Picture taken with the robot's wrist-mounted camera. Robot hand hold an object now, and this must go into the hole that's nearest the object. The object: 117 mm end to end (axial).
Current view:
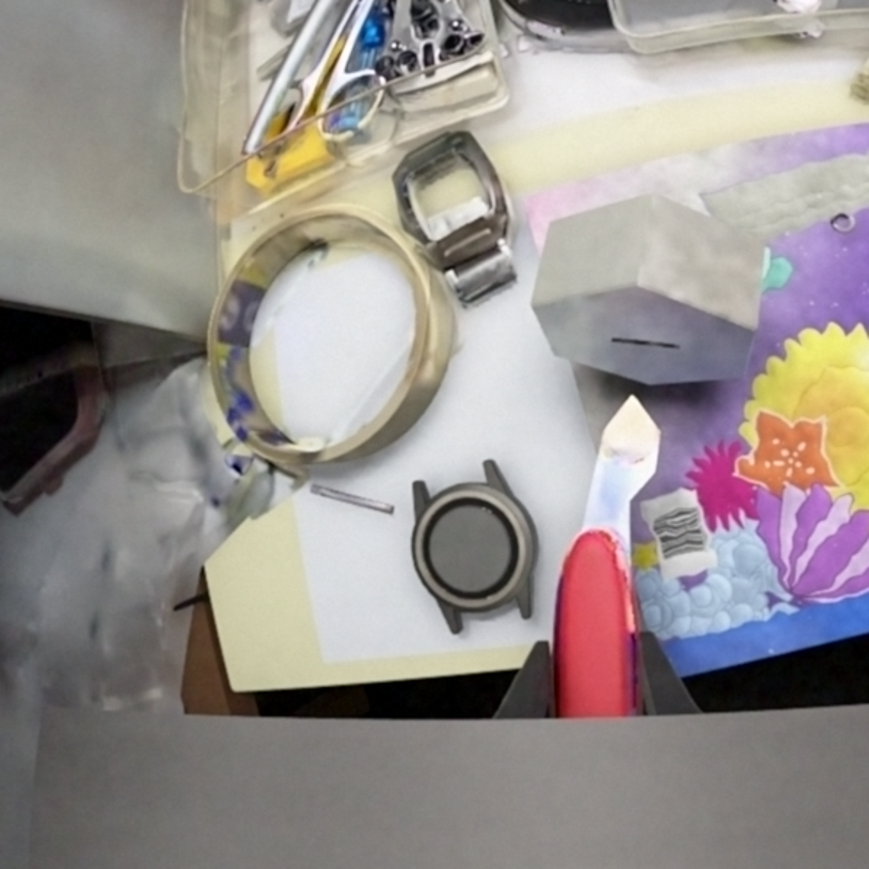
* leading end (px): (633, 395)
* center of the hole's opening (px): (644, 342)
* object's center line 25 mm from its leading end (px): (625, 502)
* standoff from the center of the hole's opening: 10 mm
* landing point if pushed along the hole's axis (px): (639, 355)
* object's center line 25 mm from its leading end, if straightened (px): (616, 500)
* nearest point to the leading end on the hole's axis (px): (637, 384)
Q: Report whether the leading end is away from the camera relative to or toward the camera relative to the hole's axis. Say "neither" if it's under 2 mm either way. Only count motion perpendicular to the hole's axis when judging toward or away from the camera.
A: away
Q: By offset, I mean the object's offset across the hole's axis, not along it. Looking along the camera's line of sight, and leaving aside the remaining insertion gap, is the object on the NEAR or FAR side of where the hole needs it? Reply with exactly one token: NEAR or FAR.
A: FAR
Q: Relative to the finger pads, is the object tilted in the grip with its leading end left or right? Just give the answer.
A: right
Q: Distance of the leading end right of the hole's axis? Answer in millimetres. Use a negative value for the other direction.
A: -1
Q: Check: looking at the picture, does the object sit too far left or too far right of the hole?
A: Too far left
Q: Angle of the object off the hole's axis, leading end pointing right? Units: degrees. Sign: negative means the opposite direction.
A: -5
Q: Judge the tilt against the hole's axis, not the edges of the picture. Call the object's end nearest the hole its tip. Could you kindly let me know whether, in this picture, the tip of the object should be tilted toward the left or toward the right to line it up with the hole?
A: The tip should be tilted toward the right.
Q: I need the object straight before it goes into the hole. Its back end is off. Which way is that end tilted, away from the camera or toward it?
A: Away from the camera.
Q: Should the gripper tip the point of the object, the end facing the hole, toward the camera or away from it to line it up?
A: Away from it
